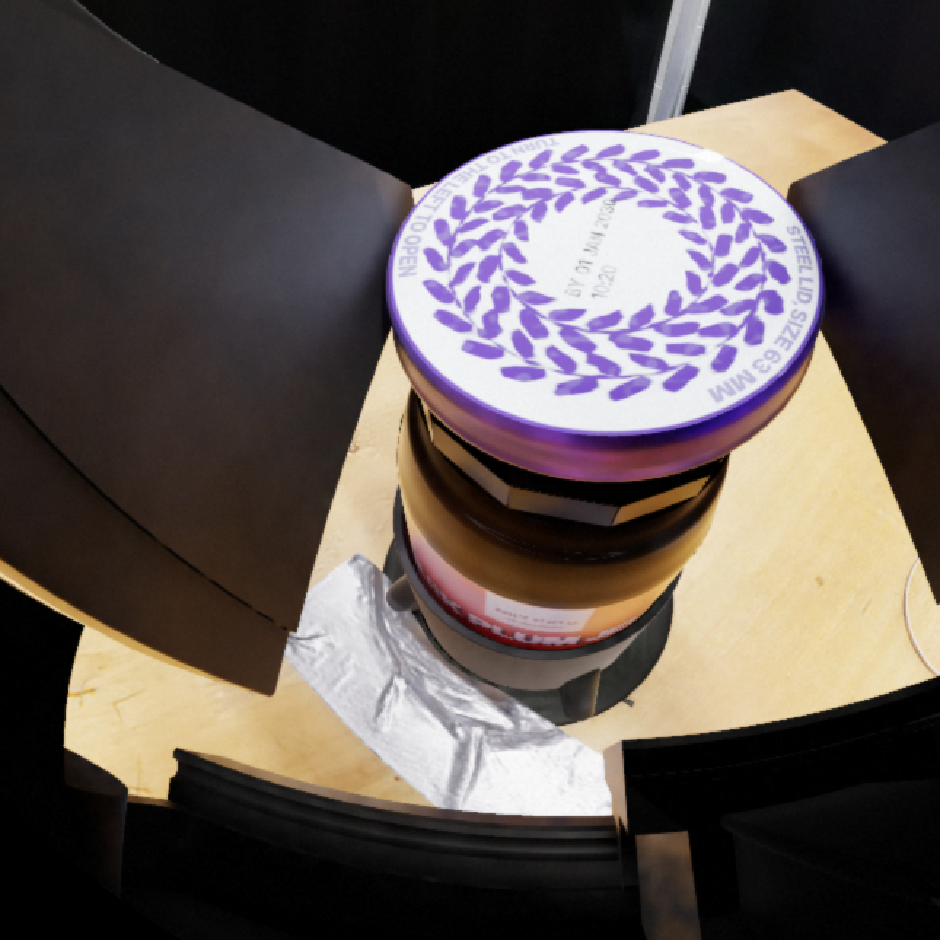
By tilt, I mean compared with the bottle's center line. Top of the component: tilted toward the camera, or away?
Toward
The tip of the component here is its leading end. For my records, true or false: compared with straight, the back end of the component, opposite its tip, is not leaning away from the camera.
True
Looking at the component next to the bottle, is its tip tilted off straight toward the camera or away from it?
Its tip is tilted off away from the camera.
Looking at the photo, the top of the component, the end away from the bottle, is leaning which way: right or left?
left
